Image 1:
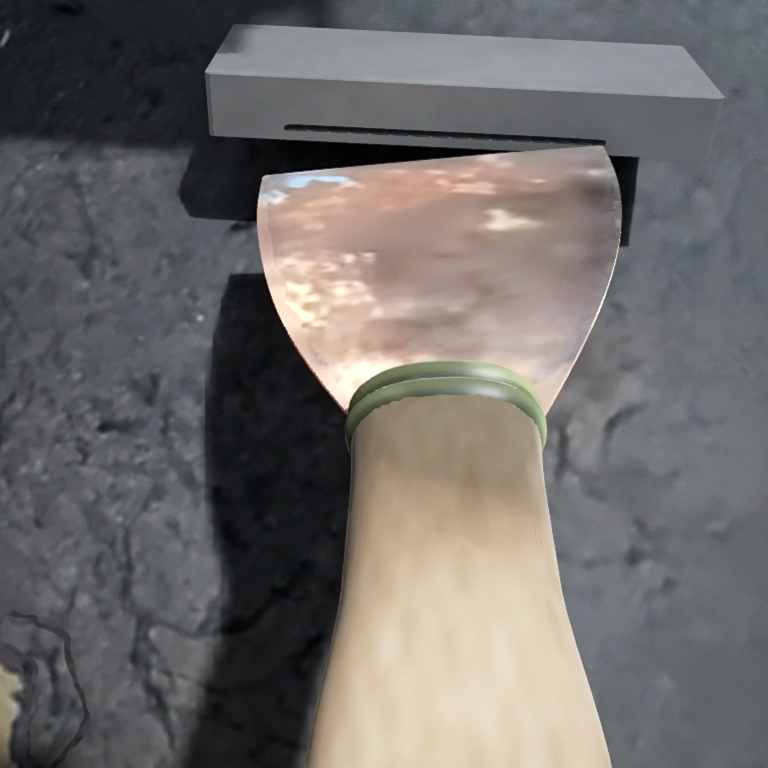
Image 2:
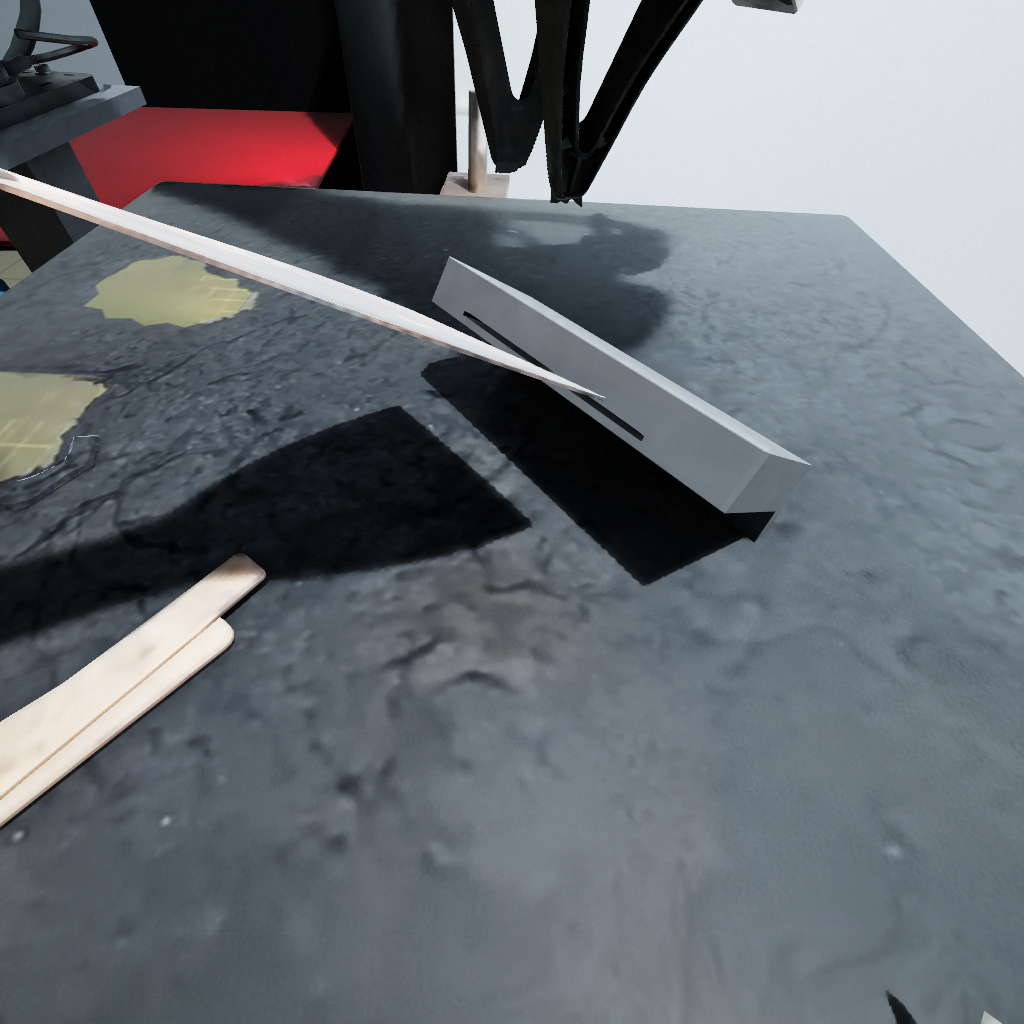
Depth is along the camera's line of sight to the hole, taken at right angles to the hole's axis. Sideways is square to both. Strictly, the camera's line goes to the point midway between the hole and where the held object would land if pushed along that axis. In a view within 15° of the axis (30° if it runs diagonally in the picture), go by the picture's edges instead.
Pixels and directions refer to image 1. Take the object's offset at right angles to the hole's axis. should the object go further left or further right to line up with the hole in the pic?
further right
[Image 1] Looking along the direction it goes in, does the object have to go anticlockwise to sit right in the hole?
No
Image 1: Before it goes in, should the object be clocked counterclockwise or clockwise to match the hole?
clockwise
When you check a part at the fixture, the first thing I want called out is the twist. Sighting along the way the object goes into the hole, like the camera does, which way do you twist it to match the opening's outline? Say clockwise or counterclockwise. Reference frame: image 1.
clockwise
